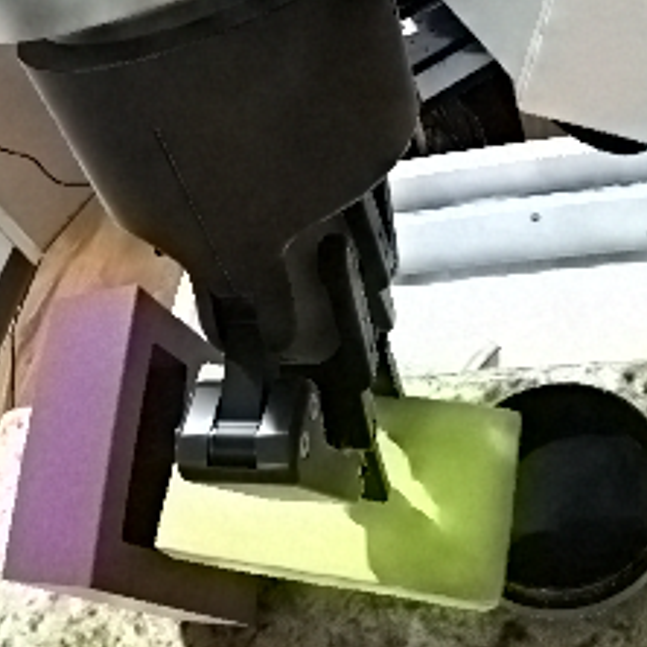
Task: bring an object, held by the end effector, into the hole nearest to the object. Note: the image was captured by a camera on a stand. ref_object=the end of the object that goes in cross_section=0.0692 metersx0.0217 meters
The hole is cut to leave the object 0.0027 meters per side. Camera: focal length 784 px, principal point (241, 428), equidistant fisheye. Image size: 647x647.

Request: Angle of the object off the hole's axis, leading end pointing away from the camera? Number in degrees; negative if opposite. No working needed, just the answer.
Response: -17
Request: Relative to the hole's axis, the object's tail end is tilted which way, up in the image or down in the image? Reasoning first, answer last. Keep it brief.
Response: Leading end at (182, 460)
50 mm back along its center line: (321, 484)
If it were straight, that would be at (312, 455)
The difference has a component of 30.4 px down in the image
At about 3.0 px/mm, that's 30.4 / 3.0 = 10.1 mm
Its tail end leans asin(10.1 / 50) = 12° that way, so its leading end points up in the image
So: Down
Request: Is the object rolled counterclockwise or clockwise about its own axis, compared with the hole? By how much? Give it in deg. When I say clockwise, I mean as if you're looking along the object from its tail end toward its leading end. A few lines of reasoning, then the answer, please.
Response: Across its leading end, its midline runs from (159, 552) to (203, 375)
Matched to the hole, that would run from (160, 553) to (202, 372)
So it's rolled about 4° clockwise
So: 4° clockwise
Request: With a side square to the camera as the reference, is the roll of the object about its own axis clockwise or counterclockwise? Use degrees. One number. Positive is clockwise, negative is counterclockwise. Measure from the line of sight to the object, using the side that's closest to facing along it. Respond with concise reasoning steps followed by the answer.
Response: Across its leading end, its midline runs from (159, 552) to (203, 375)
Square to the camera, that would run from (166, 554) to (198, 367)
So it's rolled about 16° clockwise
So: 16
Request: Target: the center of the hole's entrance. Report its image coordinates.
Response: (157, 447)
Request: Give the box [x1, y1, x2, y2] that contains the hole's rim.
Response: [120, 339, 189, 555]
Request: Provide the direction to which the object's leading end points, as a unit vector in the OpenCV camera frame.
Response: [-0.97, -0.16, 0.20]
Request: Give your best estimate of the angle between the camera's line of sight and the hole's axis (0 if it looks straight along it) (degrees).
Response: 56
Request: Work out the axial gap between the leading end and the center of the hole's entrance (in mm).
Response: 11.3
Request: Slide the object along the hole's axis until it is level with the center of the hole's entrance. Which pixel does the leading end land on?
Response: (155, 461)
